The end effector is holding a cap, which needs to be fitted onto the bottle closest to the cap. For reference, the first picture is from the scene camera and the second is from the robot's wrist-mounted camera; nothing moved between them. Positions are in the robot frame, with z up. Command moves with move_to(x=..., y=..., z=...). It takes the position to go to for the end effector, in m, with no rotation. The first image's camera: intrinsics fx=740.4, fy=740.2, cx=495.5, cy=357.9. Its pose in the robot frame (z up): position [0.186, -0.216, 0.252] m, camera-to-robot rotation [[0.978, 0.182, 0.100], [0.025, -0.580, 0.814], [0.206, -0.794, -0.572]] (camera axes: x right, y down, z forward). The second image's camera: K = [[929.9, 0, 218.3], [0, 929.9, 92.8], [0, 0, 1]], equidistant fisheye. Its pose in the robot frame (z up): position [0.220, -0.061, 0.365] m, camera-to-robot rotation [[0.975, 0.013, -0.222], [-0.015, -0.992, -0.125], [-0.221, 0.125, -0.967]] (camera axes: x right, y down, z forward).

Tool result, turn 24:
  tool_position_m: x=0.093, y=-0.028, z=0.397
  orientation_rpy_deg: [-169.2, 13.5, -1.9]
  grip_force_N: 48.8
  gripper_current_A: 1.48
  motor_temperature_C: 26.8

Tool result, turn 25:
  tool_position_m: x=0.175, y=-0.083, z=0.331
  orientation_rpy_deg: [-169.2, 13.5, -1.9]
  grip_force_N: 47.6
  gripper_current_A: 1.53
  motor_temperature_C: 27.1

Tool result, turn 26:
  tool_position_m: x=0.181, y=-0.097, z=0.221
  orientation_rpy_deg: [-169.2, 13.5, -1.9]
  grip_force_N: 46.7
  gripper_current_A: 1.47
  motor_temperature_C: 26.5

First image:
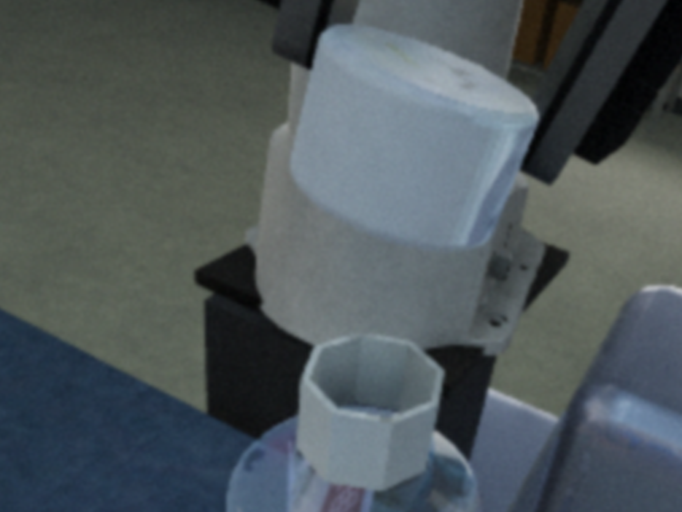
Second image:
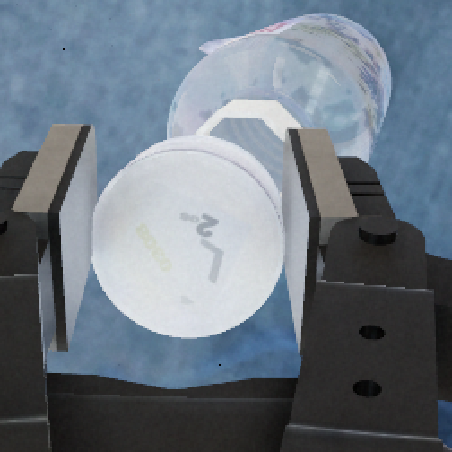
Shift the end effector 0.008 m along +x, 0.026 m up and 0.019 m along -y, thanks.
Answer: move_to(x=0.189, y=-0.116, z=0.247)
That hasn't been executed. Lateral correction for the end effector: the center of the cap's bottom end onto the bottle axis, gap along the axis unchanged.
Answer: move_to(x=0.182, y=-0.094, z=0.221)
